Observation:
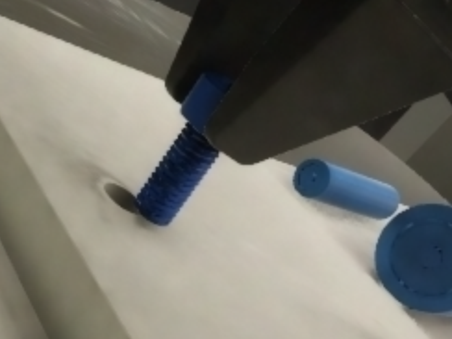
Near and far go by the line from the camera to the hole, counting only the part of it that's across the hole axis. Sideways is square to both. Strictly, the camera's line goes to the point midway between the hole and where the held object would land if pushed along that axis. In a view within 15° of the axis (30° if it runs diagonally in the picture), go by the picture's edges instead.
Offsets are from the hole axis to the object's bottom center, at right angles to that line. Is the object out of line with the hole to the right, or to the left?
right

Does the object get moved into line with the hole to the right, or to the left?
left

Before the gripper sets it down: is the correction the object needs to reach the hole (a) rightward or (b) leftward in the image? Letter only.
b

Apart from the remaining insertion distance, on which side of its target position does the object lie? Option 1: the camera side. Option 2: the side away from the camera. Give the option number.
1

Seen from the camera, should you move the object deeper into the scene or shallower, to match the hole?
Deeper

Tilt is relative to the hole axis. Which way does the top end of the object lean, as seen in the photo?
Left

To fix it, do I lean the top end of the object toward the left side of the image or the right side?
Right side

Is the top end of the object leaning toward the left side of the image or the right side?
Left side
